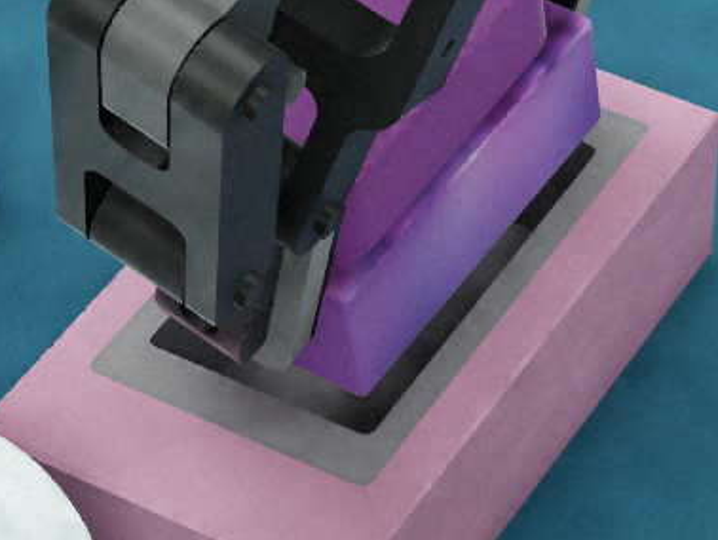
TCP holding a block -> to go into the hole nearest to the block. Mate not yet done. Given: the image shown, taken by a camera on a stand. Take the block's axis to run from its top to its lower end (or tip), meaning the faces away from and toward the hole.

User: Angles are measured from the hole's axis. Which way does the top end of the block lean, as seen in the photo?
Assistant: Left
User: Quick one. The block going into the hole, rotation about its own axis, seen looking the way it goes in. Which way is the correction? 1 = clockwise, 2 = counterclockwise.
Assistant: 2
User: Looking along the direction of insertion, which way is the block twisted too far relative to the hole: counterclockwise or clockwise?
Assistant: clockwise
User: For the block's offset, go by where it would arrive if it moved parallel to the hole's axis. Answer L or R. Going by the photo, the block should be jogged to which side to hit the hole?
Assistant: L
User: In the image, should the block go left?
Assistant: Yes
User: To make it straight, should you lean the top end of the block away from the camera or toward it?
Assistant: away
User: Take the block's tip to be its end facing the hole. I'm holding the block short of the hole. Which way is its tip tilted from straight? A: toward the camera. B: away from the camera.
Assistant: B
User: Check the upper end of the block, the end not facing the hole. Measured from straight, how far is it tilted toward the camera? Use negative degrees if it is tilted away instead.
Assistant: 4°
